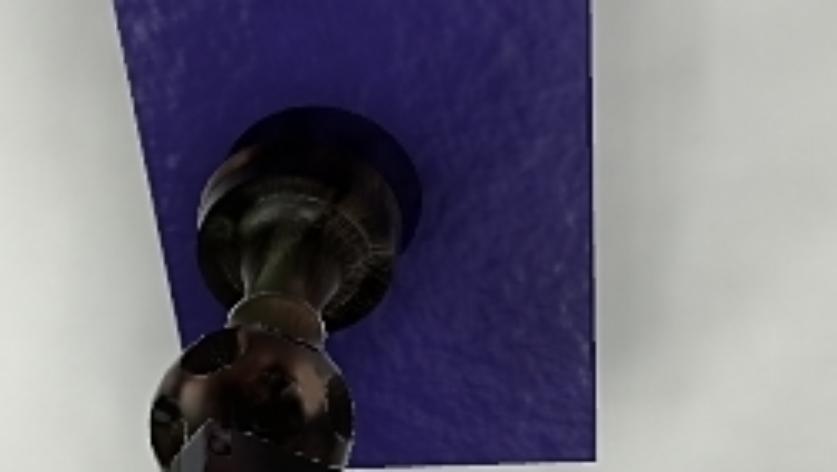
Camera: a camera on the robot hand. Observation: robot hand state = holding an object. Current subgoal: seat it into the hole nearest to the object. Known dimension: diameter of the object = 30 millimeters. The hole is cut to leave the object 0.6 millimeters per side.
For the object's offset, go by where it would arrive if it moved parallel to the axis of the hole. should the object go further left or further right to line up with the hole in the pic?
further right

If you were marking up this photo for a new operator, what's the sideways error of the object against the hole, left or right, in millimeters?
Left, 1.9 mm

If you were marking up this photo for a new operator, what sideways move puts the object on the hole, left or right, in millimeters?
Right, 1.9 mm

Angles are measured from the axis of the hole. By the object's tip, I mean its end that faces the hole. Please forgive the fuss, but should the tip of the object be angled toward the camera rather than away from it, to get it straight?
No
